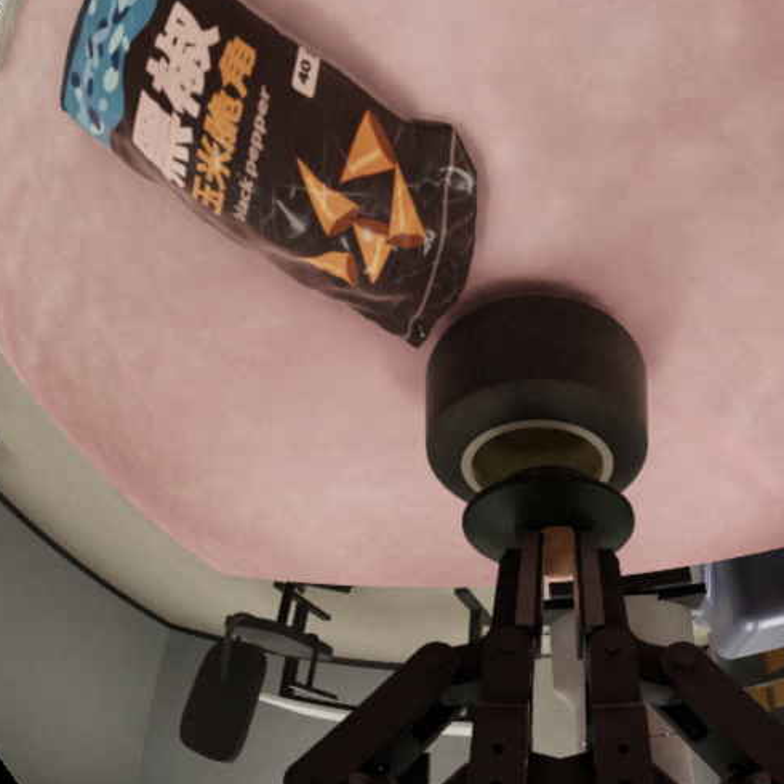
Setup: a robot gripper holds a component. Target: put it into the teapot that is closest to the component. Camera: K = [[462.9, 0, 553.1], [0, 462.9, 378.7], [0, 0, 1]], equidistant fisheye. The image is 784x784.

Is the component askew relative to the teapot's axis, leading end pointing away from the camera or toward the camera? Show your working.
If it were straight, the component would be seen about 58° from end-on
It's seen about 53° from end-on
Its rear end leans 58 - 53 = 5° toward the camera, so its leading end points away from the camera
Answer: away
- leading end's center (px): (548, 502)
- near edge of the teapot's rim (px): (535, 427)
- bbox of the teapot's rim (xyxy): [471, 428, 603, 505]
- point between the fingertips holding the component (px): (559, 565)
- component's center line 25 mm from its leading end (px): (549, 561)
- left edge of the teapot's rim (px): (470, 471)
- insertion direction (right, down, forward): [-0.03, -0.68, 0.73]
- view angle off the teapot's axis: 54°
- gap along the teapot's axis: 13.6 mm
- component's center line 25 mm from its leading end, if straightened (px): (550, 564)
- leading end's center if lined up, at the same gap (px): (537, 501)
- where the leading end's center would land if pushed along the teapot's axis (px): (547, 472)
